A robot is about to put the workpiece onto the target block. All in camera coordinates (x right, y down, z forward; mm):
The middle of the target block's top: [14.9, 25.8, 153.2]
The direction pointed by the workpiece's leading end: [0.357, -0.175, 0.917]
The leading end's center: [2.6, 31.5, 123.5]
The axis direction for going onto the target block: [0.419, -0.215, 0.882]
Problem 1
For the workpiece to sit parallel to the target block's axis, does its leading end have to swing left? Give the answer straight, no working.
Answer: no

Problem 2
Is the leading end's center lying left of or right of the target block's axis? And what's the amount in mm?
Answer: right, 1.5 mm

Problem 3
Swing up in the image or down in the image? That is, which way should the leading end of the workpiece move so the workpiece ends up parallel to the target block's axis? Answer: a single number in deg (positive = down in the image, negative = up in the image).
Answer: -3

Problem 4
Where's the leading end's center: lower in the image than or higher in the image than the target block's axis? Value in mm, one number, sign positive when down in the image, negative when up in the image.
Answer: -1.5
